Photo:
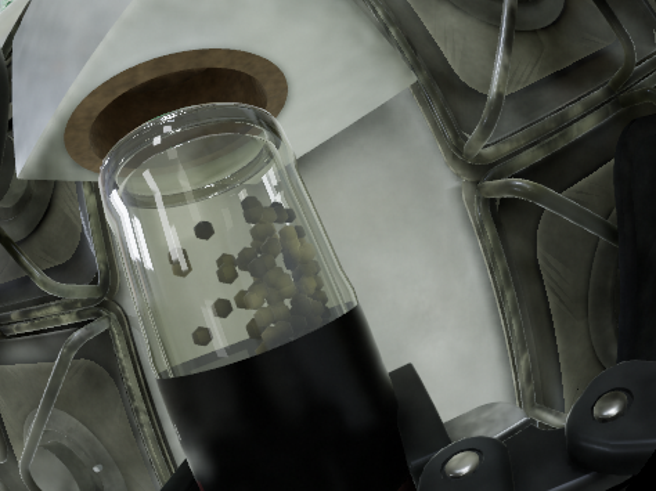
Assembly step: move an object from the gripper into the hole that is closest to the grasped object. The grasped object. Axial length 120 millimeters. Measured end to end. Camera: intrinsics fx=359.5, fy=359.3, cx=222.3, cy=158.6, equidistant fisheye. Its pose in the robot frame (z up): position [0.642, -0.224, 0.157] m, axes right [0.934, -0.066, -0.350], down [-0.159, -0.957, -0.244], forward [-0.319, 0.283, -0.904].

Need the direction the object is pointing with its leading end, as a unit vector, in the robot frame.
[-0.31, 0.95, -0.05]

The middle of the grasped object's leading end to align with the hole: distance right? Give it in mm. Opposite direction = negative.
0.1

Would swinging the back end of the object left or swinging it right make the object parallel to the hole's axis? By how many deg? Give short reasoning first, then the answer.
Leading end at [190, 153]
50 mm back along its center line: [268, 364]
If it were straight, that would be at [264, 363]
The difference has a component of 3.6 px right
At about 4.9 px/mm, that's 3.6 / 4.9 = 0.7 mm
Its back end leans asin(0.7 / 50) = 1° that way, so its leading end points left
=> left, 1 deg

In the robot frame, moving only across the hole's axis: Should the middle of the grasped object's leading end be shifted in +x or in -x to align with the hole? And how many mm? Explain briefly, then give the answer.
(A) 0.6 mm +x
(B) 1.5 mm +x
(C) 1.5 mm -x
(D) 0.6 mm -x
Move right ≈ 0.1 mm, along [0.91, 0.26, -0.33]
Move away from the camera ≈ 5.1 mm, along [-0.31, -0.09, -0.95]
x: 0.1 × 0.91 + 5.1 × -0.31 = -1.5 mm
=> C

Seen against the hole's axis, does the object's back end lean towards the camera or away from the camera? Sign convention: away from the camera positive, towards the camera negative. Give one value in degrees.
-3

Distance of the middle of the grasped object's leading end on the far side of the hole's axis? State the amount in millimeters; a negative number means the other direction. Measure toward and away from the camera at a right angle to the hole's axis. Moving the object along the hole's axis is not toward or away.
-5.1

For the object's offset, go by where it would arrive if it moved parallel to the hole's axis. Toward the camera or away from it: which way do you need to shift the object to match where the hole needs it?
Away

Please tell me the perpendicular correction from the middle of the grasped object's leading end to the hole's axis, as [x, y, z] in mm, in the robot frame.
[-1.5, -0.4, -4.8]
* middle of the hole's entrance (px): [182, 127]
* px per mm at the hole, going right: 3.9

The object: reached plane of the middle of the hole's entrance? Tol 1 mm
no
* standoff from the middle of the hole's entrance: 10.2 mm
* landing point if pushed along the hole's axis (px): [178, 117]
